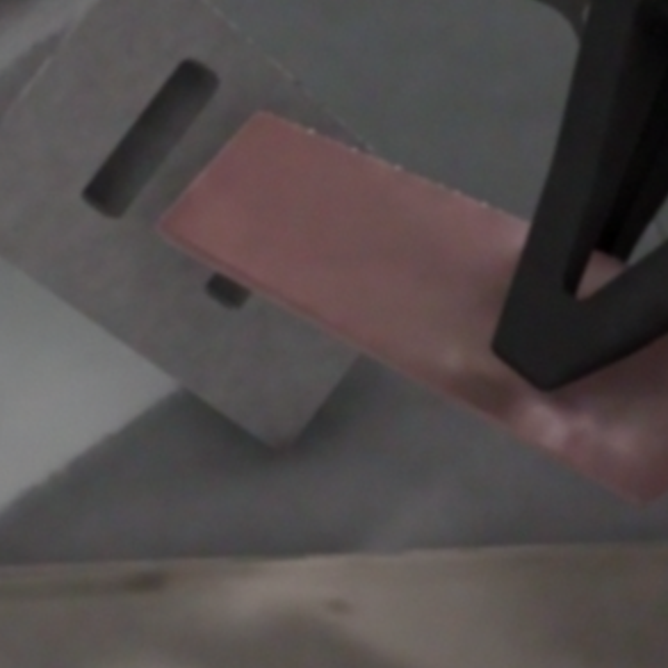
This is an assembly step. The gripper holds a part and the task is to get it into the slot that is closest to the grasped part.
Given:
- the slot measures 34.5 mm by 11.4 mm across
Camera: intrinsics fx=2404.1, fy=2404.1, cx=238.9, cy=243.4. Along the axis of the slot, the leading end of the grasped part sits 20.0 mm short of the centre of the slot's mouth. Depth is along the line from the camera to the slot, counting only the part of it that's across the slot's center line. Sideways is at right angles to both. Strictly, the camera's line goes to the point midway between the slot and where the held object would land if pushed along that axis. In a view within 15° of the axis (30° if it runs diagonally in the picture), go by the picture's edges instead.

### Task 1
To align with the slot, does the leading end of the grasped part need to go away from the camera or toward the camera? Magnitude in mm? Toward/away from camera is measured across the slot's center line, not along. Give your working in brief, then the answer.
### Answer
Leading end at [208, 173], slot at [151, 138]
Gap along the axis ≈ 20.0 mm
Pushed straight in, it lands at [150, 134]
Its miss has a component of 3.1 px toward the camera
Scale that way ≈ 4.11 px/mm
Offset = 3.1 / 4.11 = 0.8 mm
Final answer: Away, 0.8 mm
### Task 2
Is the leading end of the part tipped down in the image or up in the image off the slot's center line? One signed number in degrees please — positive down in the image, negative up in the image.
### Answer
+7
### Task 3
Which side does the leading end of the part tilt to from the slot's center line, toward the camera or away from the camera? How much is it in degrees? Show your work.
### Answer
Leading end at [208, 173]
50 mm back along its center line: [410, 271]
If it were straight, that would be at [369, 284]
The difference has a component of 29.5 px away from the camera
At about 4.15 px/mm, that's 29.5 / 4.15 = 7.1 mm
Its rear end leans asin(7.1 / 50) = 8° that way, so its leading end points toward the camera
Final answer: Toward, 8 degrees
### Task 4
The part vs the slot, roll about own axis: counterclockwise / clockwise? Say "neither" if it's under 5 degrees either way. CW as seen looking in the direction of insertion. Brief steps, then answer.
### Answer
Across its leading end, its midline runs from [157, 232] to [258, 115]
Matched to the slot, that would run from [165, 241] to [250, 105]
So it's rolled about 13° clockwise
Final answer: Clockwise
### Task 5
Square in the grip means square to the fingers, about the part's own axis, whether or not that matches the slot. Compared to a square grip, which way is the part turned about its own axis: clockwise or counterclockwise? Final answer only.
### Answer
Clockwise
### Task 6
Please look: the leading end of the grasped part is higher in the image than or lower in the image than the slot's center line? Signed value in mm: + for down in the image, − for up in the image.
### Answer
-0.6
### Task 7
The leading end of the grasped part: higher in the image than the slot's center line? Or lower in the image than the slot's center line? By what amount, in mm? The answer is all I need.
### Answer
Higher, 0.6 mm
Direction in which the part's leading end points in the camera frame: [-0.69, -0.35, 0.63]
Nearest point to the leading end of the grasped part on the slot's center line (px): [209, 177]
